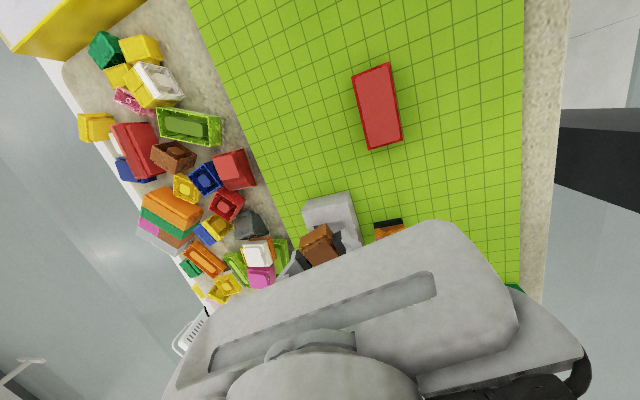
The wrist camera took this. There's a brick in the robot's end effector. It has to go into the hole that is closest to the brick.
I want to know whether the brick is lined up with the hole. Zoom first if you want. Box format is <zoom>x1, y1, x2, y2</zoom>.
<zoom>270, 180, 370, 280</zoom>
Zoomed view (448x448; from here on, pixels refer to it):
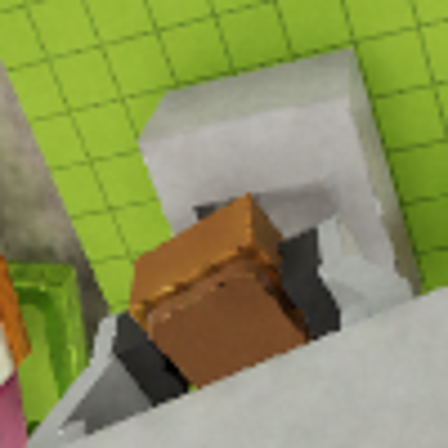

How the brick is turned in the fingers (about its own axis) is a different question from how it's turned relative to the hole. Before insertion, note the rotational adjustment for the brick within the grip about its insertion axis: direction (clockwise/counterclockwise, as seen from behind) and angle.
Clockwise, 6°

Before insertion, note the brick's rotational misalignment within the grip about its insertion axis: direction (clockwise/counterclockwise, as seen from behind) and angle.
Counterclockwise, 6°

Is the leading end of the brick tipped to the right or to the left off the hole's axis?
left

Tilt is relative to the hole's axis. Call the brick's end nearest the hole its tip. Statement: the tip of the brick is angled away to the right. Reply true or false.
false

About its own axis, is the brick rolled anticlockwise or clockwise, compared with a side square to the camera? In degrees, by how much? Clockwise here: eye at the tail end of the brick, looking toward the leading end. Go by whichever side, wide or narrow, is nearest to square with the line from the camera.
anticlockwise, 33°

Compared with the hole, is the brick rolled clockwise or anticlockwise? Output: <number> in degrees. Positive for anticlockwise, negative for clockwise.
16

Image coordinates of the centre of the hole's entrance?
[278, 252]

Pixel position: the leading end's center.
[229, 273]

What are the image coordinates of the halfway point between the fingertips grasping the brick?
[233, 286]

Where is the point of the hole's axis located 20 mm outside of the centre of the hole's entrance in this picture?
[267, 302]

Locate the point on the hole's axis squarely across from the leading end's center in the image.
[270, 285]

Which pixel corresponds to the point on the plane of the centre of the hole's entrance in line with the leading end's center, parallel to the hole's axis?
[239, 242]
